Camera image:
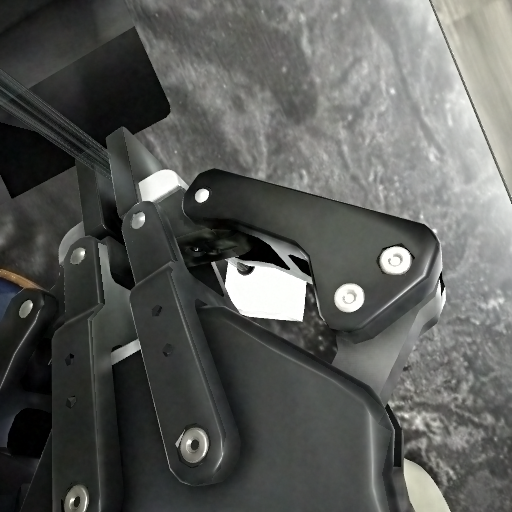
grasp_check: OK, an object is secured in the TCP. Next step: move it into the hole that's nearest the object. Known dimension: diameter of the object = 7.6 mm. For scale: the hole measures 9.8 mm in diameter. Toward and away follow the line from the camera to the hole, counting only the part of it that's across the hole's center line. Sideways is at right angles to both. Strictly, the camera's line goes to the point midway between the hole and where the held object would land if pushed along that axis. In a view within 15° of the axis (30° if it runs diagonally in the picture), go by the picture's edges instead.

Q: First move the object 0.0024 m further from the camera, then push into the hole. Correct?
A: No. Tilt the object's tail end 3° toward the bottom of the picture and 3° nearer to the camera, pivoting on its leading end. Then make that move, and guide it straight in.
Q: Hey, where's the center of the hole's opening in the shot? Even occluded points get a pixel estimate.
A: (245, 265)
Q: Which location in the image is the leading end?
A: (244, 264)
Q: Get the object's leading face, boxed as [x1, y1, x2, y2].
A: [237, 258, 250, 271]
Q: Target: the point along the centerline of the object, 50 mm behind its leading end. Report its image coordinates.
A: (199, 232)
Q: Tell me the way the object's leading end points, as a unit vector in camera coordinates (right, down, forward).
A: [0.37, 0.30, 0.88]
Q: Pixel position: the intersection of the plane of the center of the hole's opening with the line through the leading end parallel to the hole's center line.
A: (249, 267)
